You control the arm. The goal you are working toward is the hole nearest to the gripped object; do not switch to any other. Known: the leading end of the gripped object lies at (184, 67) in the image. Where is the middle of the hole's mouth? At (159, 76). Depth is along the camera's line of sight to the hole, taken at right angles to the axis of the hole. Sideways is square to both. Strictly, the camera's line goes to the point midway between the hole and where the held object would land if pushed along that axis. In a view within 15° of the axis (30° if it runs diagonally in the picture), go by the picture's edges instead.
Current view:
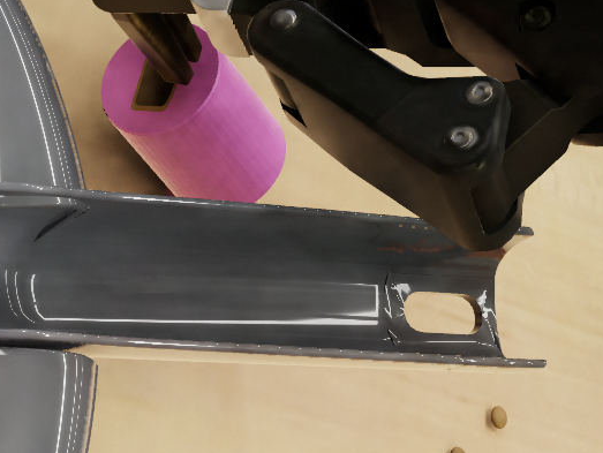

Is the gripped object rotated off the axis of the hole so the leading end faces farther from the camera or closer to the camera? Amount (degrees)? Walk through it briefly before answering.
Leading end at (184, 67)
20 mm back along its center line: (156, 18)
If it were straight, that would be at (145, 19)
The difference has a component of 5.6 px closer to the camera
At about 3.61 px/mm, that's 5.6 / 3.61 = 1.6 mm
Its tail end leans asin(1.6 / 20) = 5° that way, so its leading end points farther from the camera
Answer: 5° farther

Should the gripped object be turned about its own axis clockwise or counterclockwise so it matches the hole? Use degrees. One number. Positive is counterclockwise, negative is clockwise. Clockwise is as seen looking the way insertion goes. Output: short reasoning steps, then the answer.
Across its leading end, its midline runs from (176, 85) to (192, 49)
Matched to the hole, that would run from (178, 86) to (190, 49)
So it's rolled about 7° clockwise
Answer: 7

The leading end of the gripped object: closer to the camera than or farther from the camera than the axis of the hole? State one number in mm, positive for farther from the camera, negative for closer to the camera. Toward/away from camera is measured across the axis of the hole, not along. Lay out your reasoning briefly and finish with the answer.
Leading end at (184, 67), hole at (159, 76)
Gap along the axis ≈ 3.0 mm
Pushed straight in, it lands at (190, 74)
Its miss has a component of 17.8 px closer to the camera
Scale that way ≈ 3.56 px/mm
Offset = 17.8 / 3.56 = 5.0 mm
Answer: -5.0

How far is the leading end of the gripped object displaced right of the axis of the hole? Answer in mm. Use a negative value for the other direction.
5.5

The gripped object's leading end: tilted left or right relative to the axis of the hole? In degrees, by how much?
5° left

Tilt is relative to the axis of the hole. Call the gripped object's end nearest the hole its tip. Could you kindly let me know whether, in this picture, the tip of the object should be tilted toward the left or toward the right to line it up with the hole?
The tip should be tilted toward the right.

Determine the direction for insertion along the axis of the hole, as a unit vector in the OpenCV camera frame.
[0.42, 0.44, 0.79]

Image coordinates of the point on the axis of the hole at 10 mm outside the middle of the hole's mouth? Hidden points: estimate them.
(140, 53)
